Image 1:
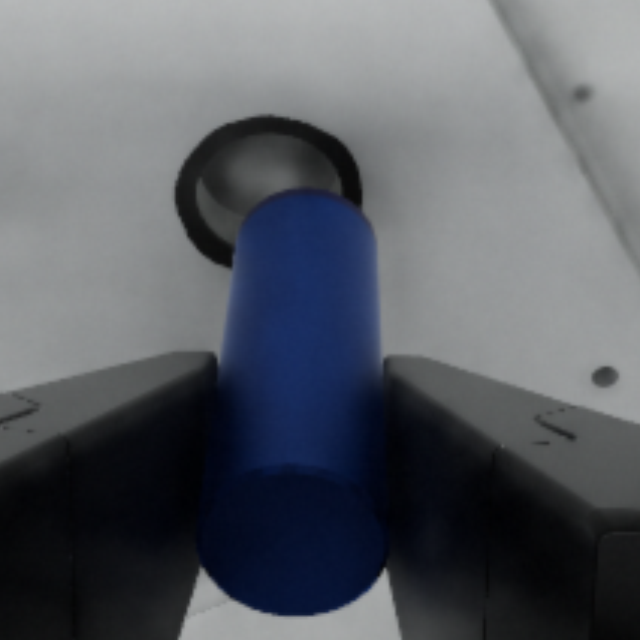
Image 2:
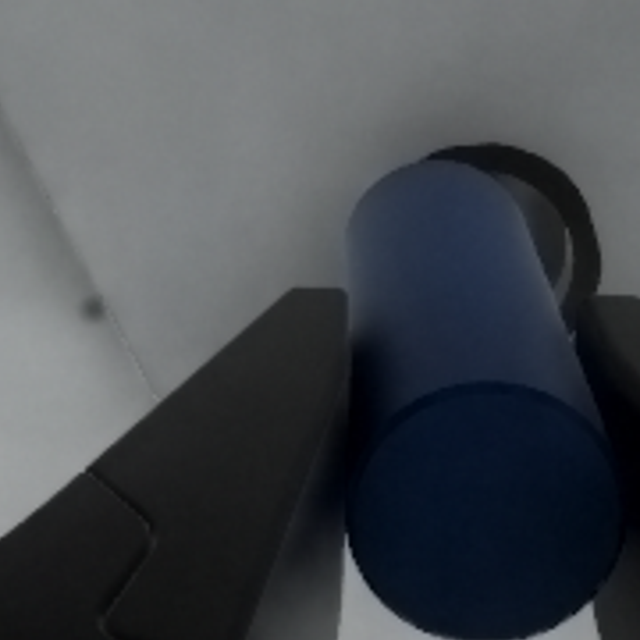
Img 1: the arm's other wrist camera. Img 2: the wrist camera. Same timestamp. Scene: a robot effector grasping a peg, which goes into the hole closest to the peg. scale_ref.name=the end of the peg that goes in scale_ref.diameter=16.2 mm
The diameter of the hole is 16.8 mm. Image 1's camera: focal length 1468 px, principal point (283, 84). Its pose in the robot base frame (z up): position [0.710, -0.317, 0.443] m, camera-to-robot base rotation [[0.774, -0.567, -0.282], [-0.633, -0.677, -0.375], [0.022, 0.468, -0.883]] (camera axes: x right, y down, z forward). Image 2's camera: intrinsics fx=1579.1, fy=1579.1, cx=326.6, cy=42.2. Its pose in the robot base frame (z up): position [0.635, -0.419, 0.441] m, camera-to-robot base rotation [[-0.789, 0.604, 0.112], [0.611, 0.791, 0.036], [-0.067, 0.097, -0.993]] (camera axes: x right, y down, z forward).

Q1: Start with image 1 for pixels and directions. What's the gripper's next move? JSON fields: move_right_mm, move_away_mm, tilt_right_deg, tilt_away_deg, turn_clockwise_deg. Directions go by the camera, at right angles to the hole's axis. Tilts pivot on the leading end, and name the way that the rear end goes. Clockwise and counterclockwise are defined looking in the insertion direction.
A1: {"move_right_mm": -4.1, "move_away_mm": -2.9, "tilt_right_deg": 3, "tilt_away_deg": 5, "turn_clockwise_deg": 0}
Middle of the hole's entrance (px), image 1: (269, 196)
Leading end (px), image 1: (306, 248)
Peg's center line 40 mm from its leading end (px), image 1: (296, 472)
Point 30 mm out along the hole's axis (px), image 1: (273, 358)
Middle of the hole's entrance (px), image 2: (480, 262)
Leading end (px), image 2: (435, 247)
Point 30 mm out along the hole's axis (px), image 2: (492, 359)
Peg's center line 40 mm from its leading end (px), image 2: (472, 440)
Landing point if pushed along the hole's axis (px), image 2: (435, 231)
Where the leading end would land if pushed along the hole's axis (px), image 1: (304, 215)
